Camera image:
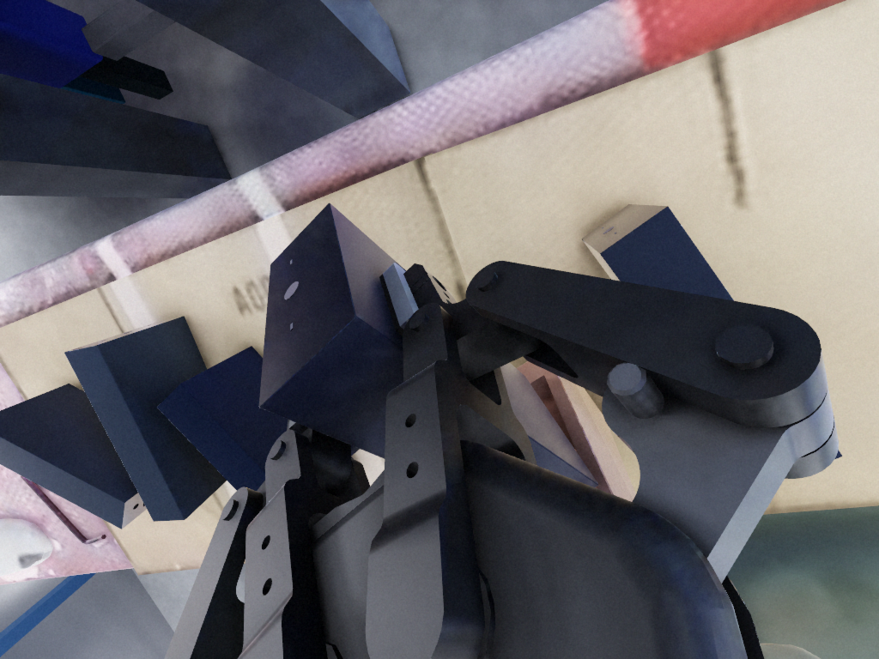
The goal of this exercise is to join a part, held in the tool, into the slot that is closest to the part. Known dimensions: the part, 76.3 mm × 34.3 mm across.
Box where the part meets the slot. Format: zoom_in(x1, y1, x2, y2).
zoom_in(210, 160, 690, 640)
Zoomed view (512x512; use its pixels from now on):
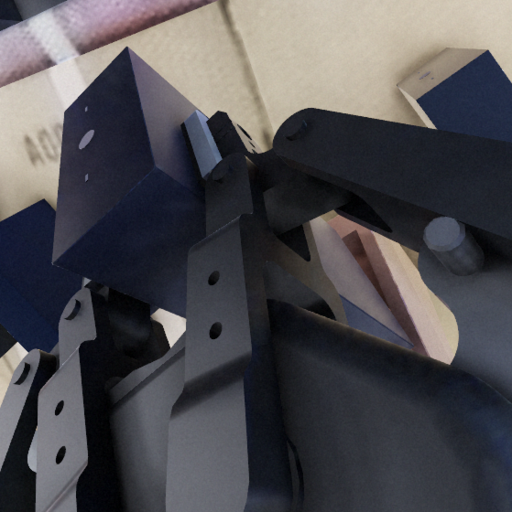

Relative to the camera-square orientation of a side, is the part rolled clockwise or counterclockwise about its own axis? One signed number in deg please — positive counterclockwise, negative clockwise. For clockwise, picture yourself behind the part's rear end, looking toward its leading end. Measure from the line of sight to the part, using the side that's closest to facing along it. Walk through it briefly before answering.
Across its leading end, its midline runs from [317, 318] to [369, 280]
Square to the camera, that would run from [325, 328] to [361, 272]
So it's rolled about 23° clockwise
=> -23

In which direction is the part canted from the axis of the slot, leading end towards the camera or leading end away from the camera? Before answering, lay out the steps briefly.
Leading end at [343, 300]
50 mm back along its center line: [291, 264]
If it were straight, that would be at [285, 255]
The difference has a component of 9.8 px towards the camera
At about 1.52 px/mm, that's 9.8 / 1.52 = 6.4 mm
Its rear end leans asin(6.4 / 50) = 7° that way, so its leading end points away from the camera
=> away

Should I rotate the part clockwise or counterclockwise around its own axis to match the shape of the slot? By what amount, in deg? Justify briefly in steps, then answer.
Across its leading end, its midline runs from [317, 318] to [369, 280]
Matched to the slot, that would run from [316, 314] to [372, 285]
So it's rolled about 9° counterclockwise
=> clockwise, 9°

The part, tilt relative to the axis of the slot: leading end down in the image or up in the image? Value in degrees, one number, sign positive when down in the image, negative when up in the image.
-2

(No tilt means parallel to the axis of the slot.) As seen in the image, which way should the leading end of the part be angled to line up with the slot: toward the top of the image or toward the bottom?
bottom

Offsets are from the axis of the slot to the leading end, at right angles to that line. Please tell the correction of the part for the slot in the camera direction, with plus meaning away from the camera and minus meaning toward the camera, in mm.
+2.3 mm

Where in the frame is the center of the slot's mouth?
[347, 302]

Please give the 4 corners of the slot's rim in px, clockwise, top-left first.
[302, 261], [356, 229], [411, 361], [336, 394]

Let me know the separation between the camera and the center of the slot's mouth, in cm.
23.6 cm

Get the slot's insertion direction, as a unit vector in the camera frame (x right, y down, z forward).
[0.66, 0.56, 0.51]

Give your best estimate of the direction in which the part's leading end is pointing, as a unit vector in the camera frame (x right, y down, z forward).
[0.61, 0.49, 0.62]

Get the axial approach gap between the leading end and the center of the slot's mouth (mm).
6.7 mm

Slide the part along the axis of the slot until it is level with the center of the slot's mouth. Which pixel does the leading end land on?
[350, 305]
